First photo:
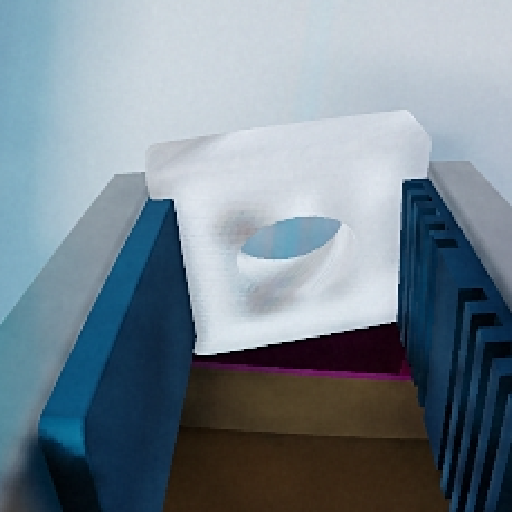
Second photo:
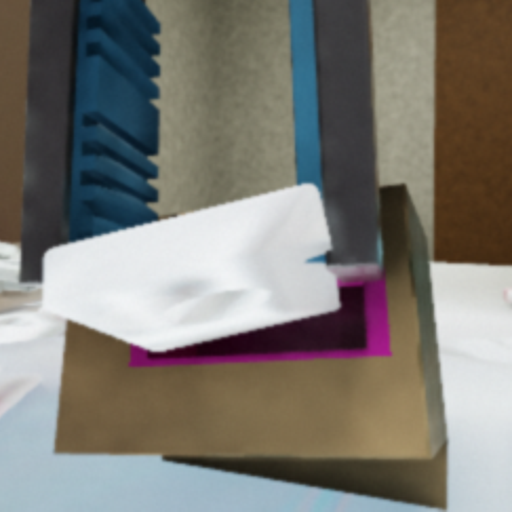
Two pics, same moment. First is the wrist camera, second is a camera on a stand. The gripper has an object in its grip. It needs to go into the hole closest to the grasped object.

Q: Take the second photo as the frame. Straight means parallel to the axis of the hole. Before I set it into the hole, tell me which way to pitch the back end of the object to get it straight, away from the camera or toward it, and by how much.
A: Away from the camera by 6°
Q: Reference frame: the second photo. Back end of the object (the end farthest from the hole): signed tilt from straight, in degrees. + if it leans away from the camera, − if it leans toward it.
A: -6°
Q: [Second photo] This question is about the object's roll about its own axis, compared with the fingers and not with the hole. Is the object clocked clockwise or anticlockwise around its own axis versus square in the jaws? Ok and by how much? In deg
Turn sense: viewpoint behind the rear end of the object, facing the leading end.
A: 11° anticlockwise
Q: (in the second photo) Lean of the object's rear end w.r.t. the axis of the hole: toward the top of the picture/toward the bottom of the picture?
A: Up
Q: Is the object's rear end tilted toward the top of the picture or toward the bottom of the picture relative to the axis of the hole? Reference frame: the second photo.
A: Up
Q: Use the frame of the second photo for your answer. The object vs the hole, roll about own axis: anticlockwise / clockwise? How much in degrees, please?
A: 11° anticlockwise
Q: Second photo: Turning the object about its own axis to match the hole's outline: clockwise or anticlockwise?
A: Clockwise
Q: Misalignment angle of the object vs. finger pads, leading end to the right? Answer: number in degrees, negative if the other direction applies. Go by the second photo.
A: 0
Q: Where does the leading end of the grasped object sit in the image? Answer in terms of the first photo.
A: x=296, y=324
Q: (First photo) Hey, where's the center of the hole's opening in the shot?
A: x=294, y=339
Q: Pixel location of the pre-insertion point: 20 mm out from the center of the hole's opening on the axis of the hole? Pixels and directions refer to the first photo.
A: x=312, y=216
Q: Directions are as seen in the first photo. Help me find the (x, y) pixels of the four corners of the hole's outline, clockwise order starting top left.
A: x=169, y=303, x=413, y=321, x=429, y=376, x=158, y=358
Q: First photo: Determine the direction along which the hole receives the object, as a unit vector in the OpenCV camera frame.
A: [-0.08, 0.85, 0.53]
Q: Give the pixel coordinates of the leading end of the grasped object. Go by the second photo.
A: x=243, y=309
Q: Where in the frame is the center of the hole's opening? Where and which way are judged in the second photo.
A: x=250, y=314
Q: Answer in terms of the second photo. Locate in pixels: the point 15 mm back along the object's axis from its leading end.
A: x=215, y=281
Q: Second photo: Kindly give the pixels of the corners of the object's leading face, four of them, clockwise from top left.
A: x=152, y=309, x=331, y=266, x=341, y=309, x=155, y=352
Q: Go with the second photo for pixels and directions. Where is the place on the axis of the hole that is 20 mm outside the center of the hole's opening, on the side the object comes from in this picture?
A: x=191, y=295
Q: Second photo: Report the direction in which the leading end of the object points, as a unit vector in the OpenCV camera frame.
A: [0.19, 0.41, 0.89]
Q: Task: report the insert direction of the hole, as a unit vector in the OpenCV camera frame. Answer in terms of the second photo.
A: [0.33, 0.29, 0.90]
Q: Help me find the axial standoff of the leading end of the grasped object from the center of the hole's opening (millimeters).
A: 3
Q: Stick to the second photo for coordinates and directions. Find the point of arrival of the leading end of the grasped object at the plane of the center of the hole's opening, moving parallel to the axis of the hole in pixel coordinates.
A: x=250, y=311
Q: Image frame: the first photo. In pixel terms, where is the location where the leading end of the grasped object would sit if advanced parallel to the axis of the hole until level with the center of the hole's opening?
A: x=294, y=341
